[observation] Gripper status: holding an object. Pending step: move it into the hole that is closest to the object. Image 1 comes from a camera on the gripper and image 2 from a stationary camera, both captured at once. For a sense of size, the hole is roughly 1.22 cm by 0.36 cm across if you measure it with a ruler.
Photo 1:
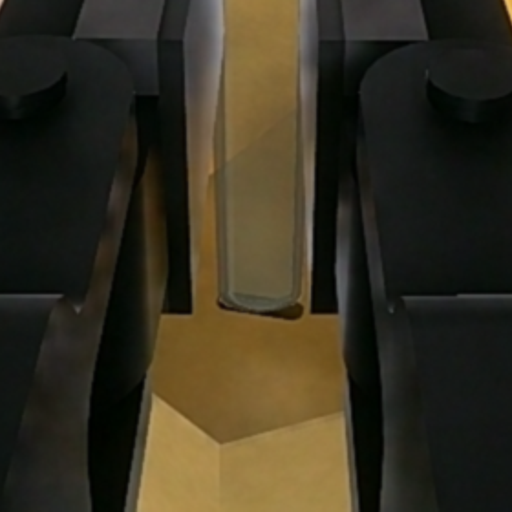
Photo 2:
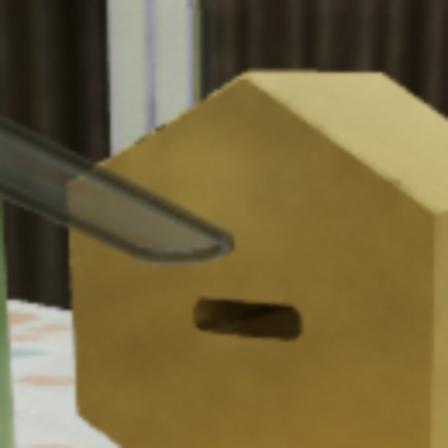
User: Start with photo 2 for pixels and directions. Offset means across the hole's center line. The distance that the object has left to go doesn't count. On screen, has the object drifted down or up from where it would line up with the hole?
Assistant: Up
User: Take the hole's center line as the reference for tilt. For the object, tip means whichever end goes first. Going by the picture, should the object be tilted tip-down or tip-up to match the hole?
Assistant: tip-up
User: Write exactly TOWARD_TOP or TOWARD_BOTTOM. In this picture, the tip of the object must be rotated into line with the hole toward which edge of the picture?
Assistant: TOWARD_TOP
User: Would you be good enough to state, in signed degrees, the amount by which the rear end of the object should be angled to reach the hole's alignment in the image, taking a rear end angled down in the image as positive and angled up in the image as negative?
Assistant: +17.6°
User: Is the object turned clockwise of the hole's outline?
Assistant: No.
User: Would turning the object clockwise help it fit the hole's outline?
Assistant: Yes.
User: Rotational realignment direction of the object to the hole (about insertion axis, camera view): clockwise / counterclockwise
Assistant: clockwise
